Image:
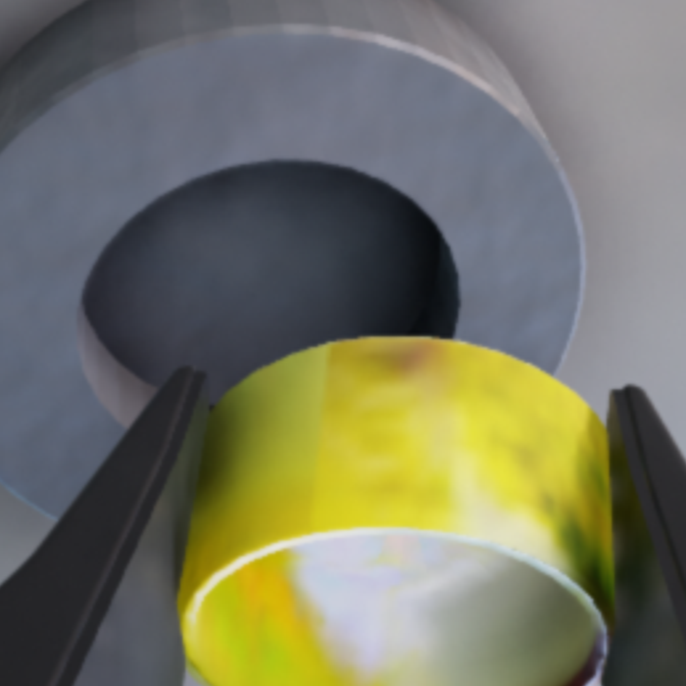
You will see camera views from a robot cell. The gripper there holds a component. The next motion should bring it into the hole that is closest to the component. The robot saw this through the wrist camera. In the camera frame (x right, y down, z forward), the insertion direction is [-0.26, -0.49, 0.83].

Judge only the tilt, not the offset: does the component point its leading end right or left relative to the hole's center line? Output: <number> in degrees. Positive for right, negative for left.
15.4

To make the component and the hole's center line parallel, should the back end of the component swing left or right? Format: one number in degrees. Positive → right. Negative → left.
15.4

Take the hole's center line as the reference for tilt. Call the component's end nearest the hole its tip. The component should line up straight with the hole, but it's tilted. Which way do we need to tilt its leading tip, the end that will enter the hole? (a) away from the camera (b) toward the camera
a

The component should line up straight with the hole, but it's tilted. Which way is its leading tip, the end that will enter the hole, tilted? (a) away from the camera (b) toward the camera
b

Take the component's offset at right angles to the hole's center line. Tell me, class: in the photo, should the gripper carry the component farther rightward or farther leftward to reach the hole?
It should carry it farther leftward.

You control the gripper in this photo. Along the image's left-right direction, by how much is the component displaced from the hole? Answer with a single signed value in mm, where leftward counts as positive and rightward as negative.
-10 mm

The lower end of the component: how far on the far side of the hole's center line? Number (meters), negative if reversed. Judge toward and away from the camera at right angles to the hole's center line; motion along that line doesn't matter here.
-0.003

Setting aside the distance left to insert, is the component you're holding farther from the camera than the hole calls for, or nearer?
Nearer
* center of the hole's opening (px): [275, 322]
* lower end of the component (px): [408, 466]
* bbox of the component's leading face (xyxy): [198, 328, 616, 578]
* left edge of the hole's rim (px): [82, 369]
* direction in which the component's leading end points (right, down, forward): [0.00, -0.65, 0.76]
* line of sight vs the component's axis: 55.0°
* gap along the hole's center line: 0.029 m
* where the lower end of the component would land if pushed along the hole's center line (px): [358, 281]
